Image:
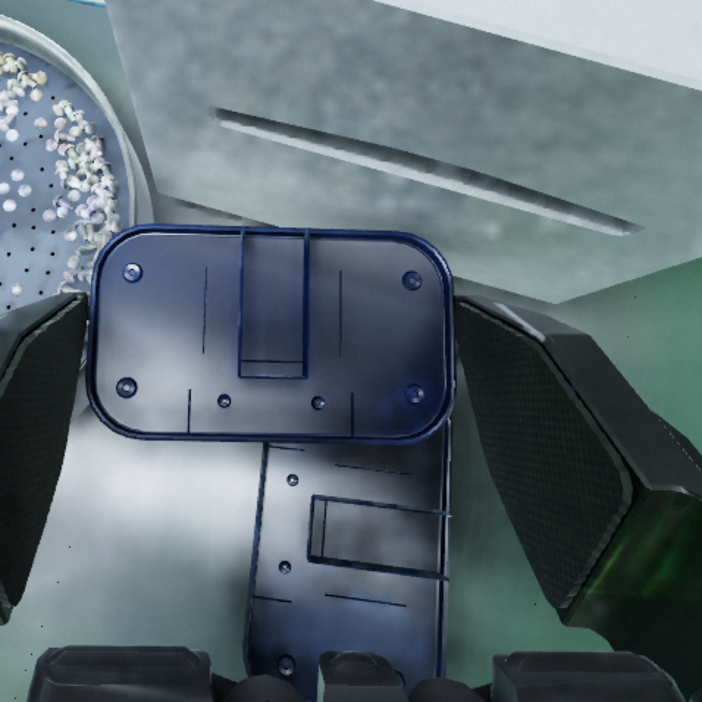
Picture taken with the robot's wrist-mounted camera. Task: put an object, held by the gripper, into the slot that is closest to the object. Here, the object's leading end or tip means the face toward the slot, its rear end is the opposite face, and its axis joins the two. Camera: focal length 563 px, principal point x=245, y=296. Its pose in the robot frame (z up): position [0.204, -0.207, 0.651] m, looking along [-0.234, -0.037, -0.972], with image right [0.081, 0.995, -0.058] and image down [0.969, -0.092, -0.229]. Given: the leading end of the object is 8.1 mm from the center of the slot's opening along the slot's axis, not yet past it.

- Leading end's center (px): x=273, y=227
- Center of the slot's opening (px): x=423, y=170
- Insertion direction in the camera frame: [0.27, -0.94, 0.21]
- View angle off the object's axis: 75°
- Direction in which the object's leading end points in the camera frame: [0.02, -0.99, 0.13]
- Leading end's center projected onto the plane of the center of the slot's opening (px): x=283, y=190
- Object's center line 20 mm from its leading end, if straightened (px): x=245, y=325

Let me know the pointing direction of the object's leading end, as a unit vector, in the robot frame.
[-0.99, 0.10, 0.10]

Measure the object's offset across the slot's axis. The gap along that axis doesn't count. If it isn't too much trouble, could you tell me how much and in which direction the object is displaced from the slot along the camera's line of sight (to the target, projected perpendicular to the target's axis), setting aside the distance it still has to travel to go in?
20.0 mm away from the camera

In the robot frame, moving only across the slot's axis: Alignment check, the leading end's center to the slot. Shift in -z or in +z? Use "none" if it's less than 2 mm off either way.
+z

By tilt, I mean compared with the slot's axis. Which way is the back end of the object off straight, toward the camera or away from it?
Away from the camera, by 6°.

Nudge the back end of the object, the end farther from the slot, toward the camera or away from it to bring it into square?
Toward the camera

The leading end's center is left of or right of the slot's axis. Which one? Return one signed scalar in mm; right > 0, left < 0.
-22.7

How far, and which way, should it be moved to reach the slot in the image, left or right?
22.7 mm right

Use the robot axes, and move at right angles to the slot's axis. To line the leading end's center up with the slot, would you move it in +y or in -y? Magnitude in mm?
21.2 mm +y

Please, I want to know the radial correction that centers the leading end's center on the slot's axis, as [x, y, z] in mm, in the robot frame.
[7.8, 21.2, 20.2]

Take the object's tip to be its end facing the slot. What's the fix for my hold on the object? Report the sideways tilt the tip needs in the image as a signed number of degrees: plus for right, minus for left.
14°
